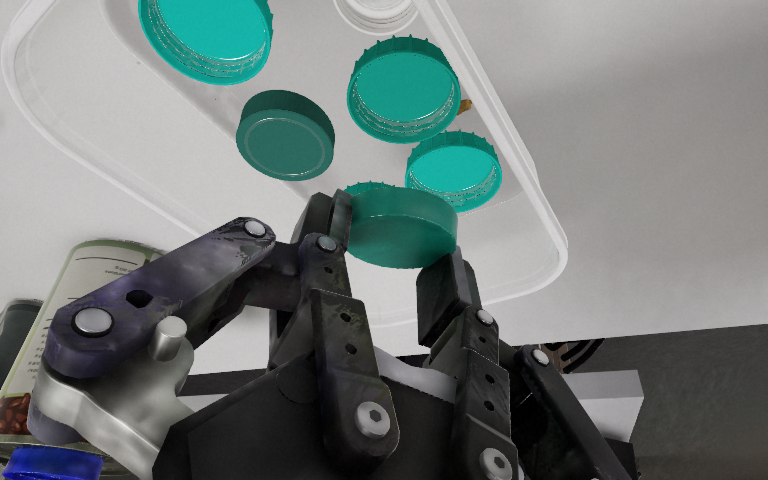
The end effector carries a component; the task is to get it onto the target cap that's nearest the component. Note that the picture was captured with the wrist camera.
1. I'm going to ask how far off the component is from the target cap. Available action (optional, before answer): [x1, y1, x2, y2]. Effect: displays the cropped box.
[200, 0, 580, 380]
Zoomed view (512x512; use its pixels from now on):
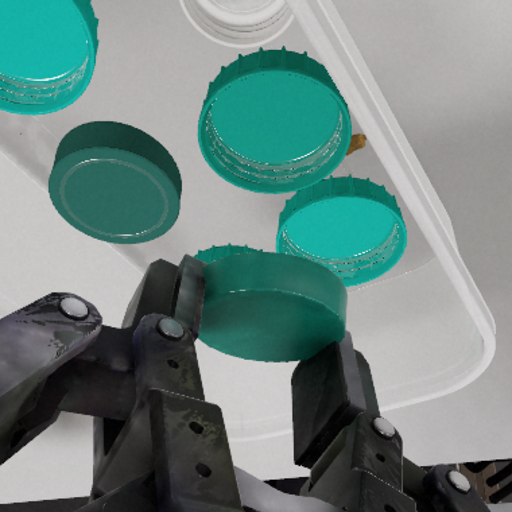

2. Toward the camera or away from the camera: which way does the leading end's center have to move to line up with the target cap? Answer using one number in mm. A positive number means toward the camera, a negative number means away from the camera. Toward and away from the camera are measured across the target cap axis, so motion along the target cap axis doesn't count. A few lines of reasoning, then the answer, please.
Leading end at (268, 295), target cap at (274, 138)
Gap along the axis ≈ 34.5 mm
Pushed straight on, it lands at (270, 203)
Its miss has a component of 64.5 px away from the camera
Scale that way ≈ 2.74 px/mm
Offset = 64.5 / 2.74 = 23.5 mm
Final answer: 23.5

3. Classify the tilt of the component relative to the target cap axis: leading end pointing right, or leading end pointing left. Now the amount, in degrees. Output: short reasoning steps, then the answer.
Leading end at (268, 295)
10 mm back along its center line: (266, 329)
If it were straight, that would be at (268, 326)
The difference has a component of 2.0 px left
At about 3.9 px/mm, that's 2.0 / 3.9 = 0.5 mm
Its rear end leans asin(0.5 / 10) = 3° that way, so its leading end points right
Final answer: Right, 3°

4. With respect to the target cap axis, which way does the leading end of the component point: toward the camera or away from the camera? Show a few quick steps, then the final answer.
If it were straight, the component would be seen about 52° from end-on
It's seen about 60° from end-on
Its rear end leans 60 - 52 = 8° away from the camera, so its leading end points toward the camera
Final answer: Toward

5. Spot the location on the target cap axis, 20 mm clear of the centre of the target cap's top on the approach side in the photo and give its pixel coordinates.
(273, 191)

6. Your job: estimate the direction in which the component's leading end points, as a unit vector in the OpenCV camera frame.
[0.09, -0.88, 0.46]

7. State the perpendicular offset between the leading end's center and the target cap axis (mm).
23.5 mm
